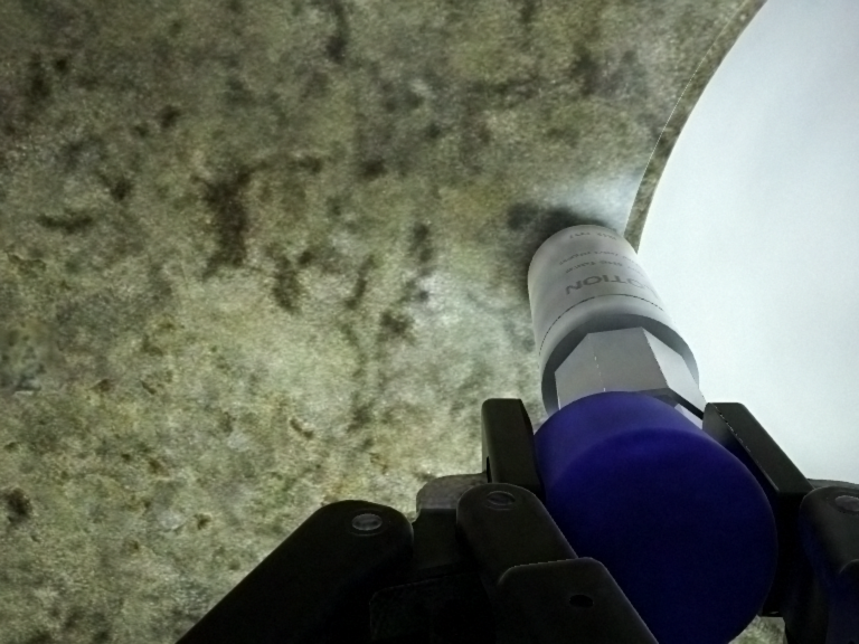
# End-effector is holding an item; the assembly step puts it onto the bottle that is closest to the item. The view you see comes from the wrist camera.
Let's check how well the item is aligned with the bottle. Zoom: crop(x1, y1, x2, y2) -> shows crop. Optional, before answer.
crop(290, 164, 770, 644)
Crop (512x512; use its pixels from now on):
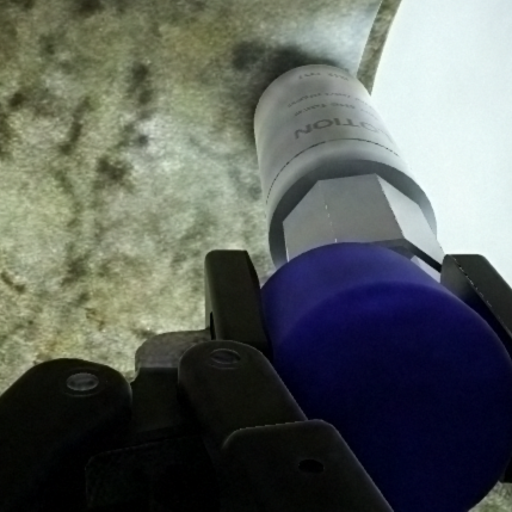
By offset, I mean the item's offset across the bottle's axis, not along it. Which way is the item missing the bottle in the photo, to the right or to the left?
It's missing it to the left.
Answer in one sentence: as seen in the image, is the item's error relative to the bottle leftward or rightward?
Its error is leftward.
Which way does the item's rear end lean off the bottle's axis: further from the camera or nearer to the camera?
nearer
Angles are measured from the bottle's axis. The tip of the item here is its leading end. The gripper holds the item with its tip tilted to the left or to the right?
The tip is tilted to the left.
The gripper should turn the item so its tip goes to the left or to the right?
So the tip goes to the right.
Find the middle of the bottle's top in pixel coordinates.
(377, 314)
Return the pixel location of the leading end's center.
(348, 347)
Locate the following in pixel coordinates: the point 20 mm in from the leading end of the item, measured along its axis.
(374, 385)
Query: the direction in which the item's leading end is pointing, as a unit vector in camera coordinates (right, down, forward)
[0.01, -0.10, 1.00]
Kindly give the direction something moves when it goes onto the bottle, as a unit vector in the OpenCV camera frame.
[0.06, -0.34, 0.94]
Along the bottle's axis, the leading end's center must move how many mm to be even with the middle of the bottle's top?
11.8 mm
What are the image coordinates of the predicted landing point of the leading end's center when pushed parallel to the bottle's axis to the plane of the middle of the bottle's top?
(339, 313)
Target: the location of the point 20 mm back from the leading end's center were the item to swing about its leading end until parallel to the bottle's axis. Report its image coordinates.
(367, 416)
